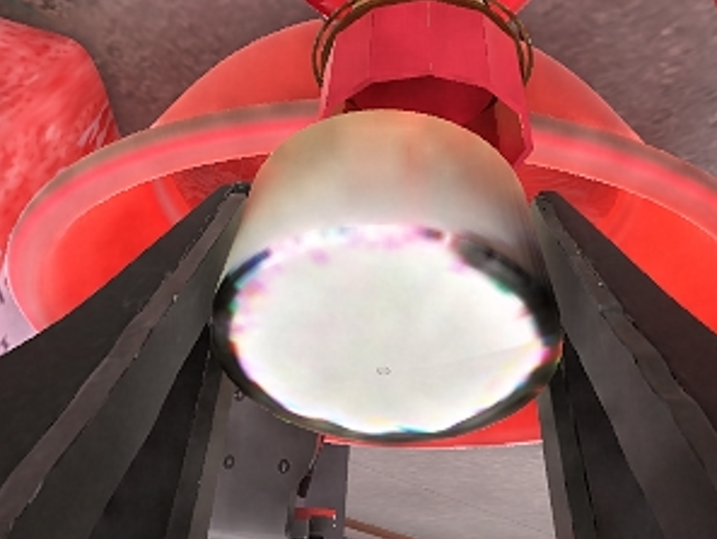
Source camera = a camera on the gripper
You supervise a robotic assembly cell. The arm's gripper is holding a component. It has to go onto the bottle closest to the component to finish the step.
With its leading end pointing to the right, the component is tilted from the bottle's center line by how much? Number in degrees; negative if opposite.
-1
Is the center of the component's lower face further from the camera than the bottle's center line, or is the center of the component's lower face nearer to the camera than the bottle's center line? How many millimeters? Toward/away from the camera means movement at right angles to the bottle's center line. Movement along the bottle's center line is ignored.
0 mm
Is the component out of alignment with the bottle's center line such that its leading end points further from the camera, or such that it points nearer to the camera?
Further
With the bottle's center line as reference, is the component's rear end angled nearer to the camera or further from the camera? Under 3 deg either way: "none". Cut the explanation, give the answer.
Nearer
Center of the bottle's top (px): [423, 145]
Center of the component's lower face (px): [386, 217]
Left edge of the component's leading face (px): [250, 215]
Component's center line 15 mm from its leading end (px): [384, 300]
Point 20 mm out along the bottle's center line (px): [425, 250]
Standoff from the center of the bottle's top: 15 mm
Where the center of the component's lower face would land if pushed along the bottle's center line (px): [389, 142]
